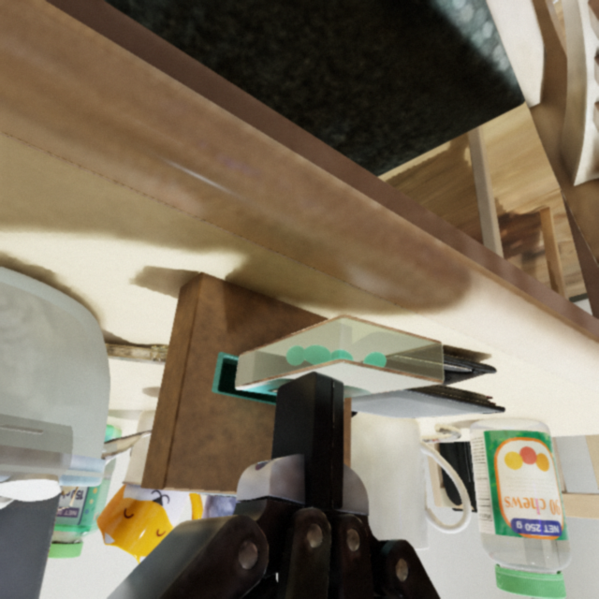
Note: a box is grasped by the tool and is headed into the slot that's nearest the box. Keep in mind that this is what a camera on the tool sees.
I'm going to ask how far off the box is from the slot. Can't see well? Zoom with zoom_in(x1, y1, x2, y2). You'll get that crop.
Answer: zoom_in(120, 210, 450, 540)
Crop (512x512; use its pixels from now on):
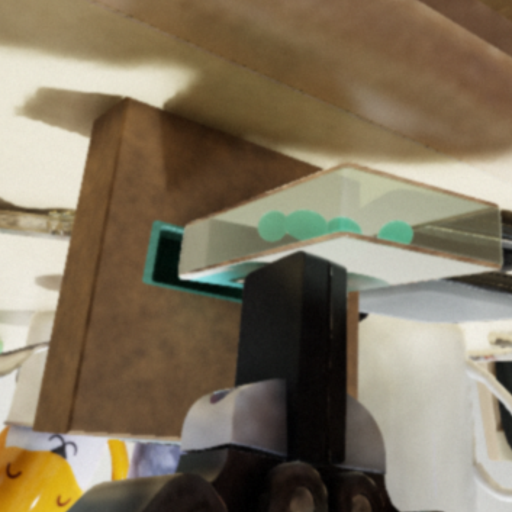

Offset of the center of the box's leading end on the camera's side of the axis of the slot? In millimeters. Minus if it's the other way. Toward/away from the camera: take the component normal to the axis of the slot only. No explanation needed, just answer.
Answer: -5

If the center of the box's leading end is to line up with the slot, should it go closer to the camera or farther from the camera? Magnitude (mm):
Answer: closer, 5 mm

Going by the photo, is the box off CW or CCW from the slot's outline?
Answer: It's off 2.2° CCW.

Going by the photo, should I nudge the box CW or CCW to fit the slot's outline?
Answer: Nudge it 2.2° CW.

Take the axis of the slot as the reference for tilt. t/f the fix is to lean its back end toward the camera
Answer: false

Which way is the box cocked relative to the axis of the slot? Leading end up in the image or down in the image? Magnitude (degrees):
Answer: up, 0.2 degrees

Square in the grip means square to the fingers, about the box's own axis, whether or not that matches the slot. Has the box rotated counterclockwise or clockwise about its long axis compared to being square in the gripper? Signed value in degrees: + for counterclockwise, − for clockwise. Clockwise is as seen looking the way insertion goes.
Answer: +7.6

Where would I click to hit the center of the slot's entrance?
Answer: (225, 268)

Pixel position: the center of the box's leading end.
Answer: (249, 262)

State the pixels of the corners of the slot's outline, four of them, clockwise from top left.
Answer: (159, 224), (288, 257), (285, 308), (151, 281)

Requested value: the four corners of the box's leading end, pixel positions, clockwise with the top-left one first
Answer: (181, 223), (313, 248), (311, 298), (175, 278)

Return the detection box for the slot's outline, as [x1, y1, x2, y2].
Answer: [151, 224, 288, 308]

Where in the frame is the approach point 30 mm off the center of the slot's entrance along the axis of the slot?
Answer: (293, 250)

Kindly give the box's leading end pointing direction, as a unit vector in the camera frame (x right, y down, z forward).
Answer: [-0.54, 0.28, 0.79]

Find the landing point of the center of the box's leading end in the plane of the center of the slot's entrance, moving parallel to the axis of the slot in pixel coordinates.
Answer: (238, 265)
